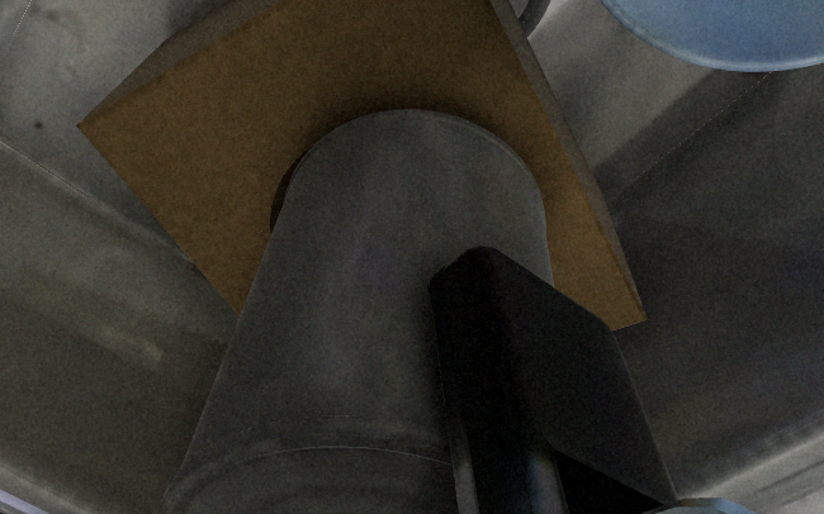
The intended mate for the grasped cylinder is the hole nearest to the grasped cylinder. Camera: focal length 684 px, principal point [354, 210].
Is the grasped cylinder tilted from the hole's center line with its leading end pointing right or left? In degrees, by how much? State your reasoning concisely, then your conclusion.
Leading end at [411, 227]
50 mm back along its center line: [383, 489]
If it were straight, that would be at [390, 490]
The difference has a component of 7.0 px left
At about 9.42 px/mm, that's 7.0 / 9.42 = 0.7 mm
Its tail end leans asin(0.7 / 50) = 1° that way, so its leading end points right
Answer: 1° right
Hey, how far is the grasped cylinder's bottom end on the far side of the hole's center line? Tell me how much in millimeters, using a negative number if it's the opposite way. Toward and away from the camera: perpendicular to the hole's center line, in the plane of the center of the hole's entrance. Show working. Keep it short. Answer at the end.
Leading end at [411, 227], hole at [395, 238]
Gap along the axis ≈ 5.8 mm
Pushed straight in, it lands at [412, 208]
Its miss has a component of 30.7 px to the near side
Scale that way ≈ 4.67 px/mm
Offset = 30.7 / 4.67 = 6.6 mm
Answer: -6.6
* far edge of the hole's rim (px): [386, 332]
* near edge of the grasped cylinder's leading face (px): [423, 108]
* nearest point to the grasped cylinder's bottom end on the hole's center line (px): [393, 257]
